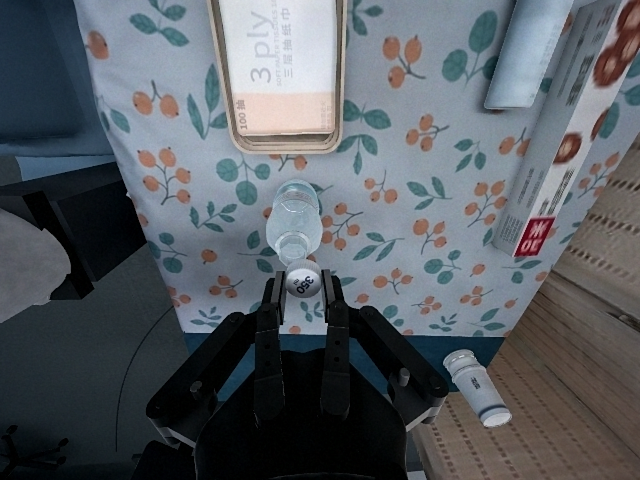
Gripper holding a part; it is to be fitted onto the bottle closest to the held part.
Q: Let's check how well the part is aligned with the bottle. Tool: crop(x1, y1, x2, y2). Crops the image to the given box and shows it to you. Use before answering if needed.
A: crop(250, 210, 350, 310)
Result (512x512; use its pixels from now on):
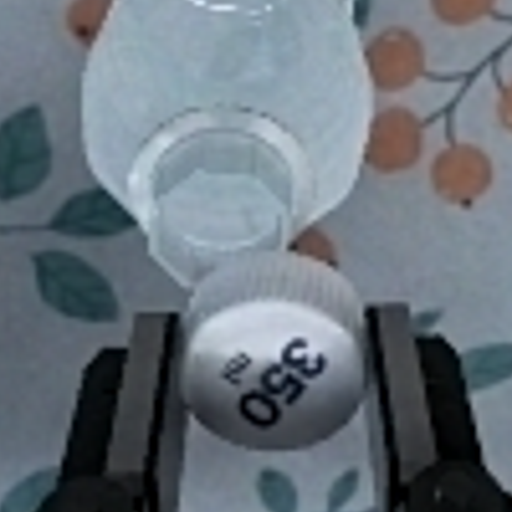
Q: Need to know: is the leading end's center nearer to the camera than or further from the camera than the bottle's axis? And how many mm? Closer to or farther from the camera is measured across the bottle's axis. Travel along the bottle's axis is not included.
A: 13.0 mm further
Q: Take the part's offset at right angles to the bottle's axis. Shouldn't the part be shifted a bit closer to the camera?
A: Yes
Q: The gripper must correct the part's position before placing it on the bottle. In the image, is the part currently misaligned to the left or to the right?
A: To the right
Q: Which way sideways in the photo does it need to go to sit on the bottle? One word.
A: left
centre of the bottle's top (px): [219, 234]
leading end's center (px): [277, 326]
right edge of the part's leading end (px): [366, 330]
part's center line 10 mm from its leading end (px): [273, 364]
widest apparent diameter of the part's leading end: 180 px
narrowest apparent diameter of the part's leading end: 147 px
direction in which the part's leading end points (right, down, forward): [-0.01, -0.46, 0.89]
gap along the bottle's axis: 7.5 mm
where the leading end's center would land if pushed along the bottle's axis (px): [276, 300]
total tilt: 3 degrees
